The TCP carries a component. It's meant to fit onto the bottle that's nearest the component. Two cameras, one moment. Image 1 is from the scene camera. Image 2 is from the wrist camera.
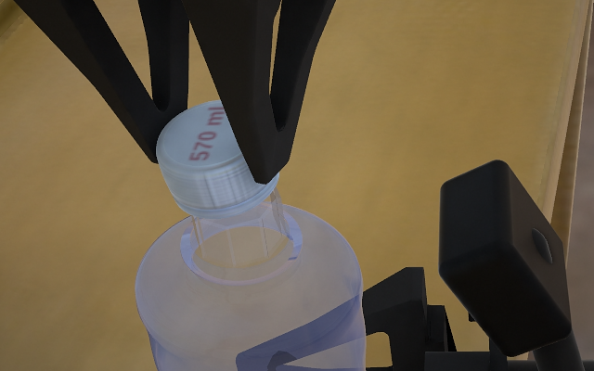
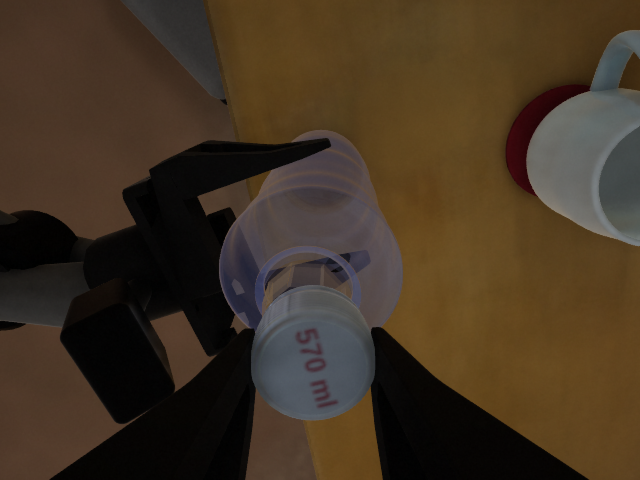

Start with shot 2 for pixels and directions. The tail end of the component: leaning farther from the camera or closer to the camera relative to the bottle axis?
Closer

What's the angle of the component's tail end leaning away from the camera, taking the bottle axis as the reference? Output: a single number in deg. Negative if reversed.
-5

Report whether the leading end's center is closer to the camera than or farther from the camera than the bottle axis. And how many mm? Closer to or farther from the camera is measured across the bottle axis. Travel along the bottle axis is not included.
1 mm farther
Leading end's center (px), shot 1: (226, 181)
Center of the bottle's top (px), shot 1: (233, 198)
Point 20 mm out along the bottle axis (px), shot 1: (224, 143)
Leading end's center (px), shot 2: (312, 334)
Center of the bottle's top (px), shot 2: (304, 321)
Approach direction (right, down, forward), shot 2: [0.03, -0.35, 0.94]
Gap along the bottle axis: 4 mm
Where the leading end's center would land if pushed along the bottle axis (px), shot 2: (313, 326)
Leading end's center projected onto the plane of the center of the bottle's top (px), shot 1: (228, 192)
